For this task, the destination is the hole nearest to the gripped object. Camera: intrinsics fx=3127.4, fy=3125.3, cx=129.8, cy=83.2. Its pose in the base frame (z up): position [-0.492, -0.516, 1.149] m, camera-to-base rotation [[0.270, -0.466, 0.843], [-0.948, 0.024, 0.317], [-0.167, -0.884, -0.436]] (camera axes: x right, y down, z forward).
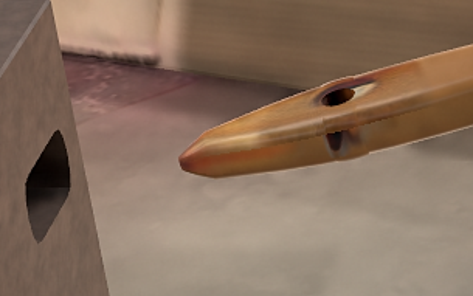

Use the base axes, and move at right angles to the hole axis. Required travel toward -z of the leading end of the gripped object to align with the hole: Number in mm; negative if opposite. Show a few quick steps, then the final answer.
Move toward the bottom of the picture ≈ 3.8 mm, along [-0.49, 0.00, -0.87]
Move away from the viewer ≈ -1.1 mm, along [0.87, 0.00, -0.49]
z: 3.8 × -0.87 + -1.1 × -0.49 = -2.8 mm
Answer: 2.8
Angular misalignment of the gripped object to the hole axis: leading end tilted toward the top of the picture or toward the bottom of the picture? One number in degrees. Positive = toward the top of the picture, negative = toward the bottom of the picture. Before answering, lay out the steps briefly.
Leading end at (180, 163)
50 mm back along its center line: (439, 93)
If it were straight, that would be at (442, 159)
The difference has a component of 66.3 px toward the top of the picture
At about 5.45 px/mm, that's 66.3 / 5.45 = 12.2 mm
Its tail end leans asin(12.2 / 50) = 14° that way, so its leading end points toward the bottom of the picture
Answer: -14
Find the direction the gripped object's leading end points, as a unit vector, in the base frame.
[-0.25, 0.96, -0.14]
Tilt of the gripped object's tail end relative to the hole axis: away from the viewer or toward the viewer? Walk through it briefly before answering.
If it were straight, the gripped object would be seen about 72° from end-on
It's seen about 82° from end-on
Its tail end leans 82 - 72 = 10° away from the viewer, so its leading end points toward the viewer
Answer: Away
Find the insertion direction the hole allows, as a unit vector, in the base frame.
[0.00, 1.00, 0.00]
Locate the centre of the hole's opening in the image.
(48, 185)
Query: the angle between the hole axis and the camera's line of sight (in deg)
70°
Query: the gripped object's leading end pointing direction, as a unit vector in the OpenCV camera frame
[-0.95, 0.26, 0.15]
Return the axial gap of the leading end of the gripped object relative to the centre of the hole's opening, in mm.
25.9 mm
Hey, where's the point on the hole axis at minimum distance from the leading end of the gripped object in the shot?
(178, 184)
